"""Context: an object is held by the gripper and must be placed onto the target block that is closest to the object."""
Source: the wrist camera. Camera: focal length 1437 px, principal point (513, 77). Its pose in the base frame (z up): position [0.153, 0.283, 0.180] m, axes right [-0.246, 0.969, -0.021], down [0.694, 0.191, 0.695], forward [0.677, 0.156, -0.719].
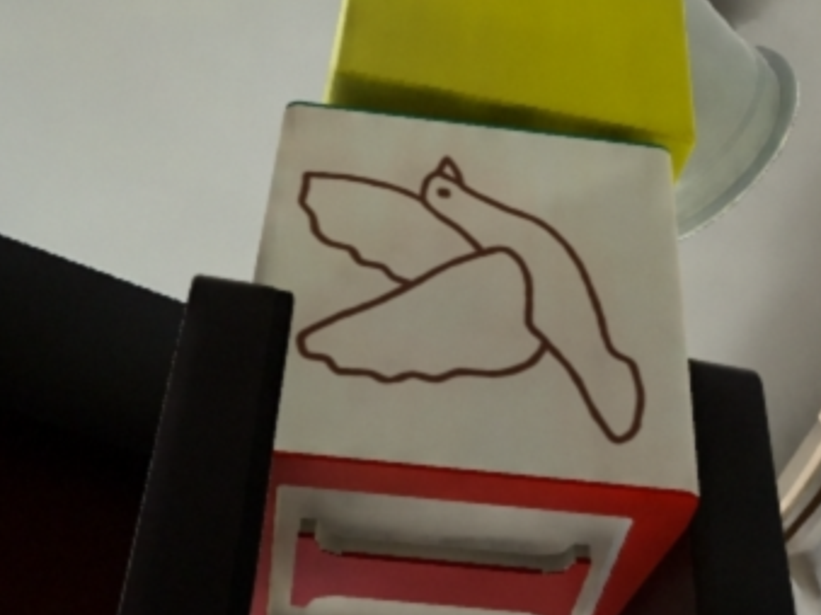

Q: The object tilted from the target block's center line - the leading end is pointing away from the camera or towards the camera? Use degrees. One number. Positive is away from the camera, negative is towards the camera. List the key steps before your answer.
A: If it were straight, the object would be seen about 51° from end-on
It's seen about 51° from end-on
Its rear end leans 51 - 51 = 0°
Answer: 0
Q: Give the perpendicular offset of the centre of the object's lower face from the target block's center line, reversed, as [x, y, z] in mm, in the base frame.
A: [0.1, 1.8, 0.0]
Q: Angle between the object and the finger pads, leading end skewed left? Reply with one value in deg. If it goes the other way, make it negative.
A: -1
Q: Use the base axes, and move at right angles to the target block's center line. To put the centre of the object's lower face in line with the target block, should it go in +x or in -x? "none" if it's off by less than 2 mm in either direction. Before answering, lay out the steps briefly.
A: Move right ≈ 1.7 mm, along [-0.19, 0.98, 0.00]
Move away from the camera ≈ 0.4 mm, along [0.98, 0.19, 0.00]
x: 1.7 × -0.19 + 0.4 × 0.98 = 0.1 mm
Answer: none
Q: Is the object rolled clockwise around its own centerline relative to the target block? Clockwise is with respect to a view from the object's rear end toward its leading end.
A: no
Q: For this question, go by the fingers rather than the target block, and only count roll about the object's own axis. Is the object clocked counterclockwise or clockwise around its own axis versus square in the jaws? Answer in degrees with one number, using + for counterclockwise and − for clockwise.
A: 7
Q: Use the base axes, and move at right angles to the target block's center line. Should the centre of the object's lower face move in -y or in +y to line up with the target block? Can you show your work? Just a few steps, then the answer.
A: Move right ≈ 1.7 mm, along [-0.19, 0.98, 0.00]
Move away from the camera ≈ 0.4 mm, along [0.98, 0.19, 0.00]
y: 1.7 × 0.98 + 0.4 × 0.19 = 1.7 mm
Answer: +y
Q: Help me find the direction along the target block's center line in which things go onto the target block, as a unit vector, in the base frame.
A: [0.00, 0.00, -1.00]
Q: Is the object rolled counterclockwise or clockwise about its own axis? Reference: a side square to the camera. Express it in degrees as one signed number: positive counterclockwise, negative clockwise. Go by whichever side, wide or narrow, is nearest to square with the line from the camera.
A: -5
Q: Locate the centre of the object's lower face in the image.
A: (456, 244)
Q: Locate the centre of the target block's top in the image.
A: (478, 225)
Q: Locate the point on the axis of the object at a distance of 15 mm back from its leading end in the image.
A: (447, 399)
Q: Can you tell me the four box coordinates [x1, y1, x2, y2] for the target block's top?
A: [281, 71, 701, 352]
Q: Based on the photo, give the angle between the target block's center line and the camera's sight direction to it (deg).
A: 50
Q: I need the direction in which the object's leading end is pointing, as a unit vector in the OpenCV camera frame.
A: [0.02, -0.70, 0.72]
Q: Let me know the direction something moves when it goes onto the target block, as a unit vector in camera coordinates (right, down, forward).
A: [0.02, -0.69, 0.72]
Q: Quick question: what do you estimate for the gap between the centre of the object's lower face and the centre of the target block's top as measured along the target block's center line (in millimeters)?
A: 2.5
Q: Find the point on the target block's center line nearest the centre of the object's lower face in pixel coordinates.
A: (477, 248)
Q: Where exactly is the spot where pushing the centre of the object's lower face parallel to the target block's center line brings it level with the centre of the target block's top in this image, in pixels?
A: (458, 221)
